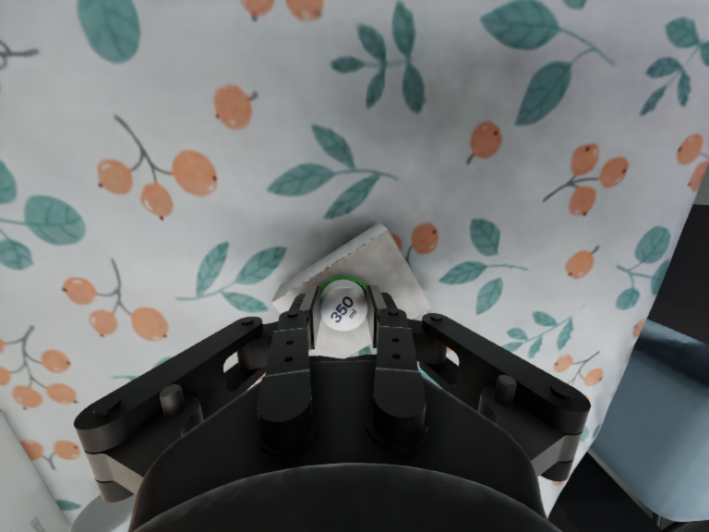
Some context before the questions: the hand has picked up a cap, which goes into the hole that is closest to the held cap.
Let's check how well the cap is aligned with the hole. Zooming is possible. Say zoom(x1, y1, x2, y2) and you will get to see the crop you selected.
zoom(280, 230, 390, 340)
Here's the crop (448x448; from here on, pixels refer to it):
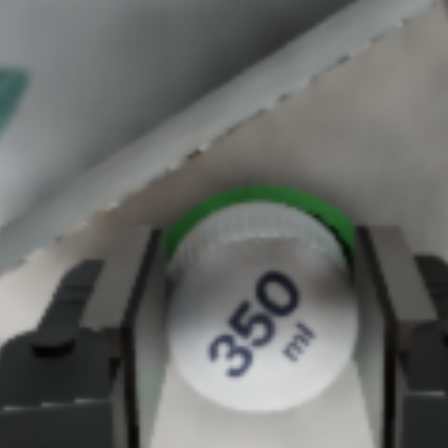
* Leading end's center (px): [258, 287]
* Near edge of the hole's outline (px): [254, 202]
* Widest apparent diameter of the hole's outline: 198 px
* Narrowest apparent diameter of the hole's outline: 178 px
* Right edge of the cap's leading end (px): [348, 278]
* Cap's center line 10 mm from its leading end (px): [261, 314]
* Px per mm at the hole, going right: 6.1
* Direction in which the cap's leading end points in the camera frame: [-0.09, -0.27, 0.96]
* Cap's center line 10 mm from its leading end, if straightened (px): [260, 316]
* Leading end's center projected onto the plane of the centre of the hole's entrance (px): [257, 281]

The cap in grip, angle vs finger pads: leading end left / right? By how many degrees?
Left, 3 degrees

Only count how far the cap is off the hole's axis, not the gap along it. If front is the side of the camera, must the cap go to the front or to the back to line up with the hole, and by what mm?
To the back, 2.5 mm.
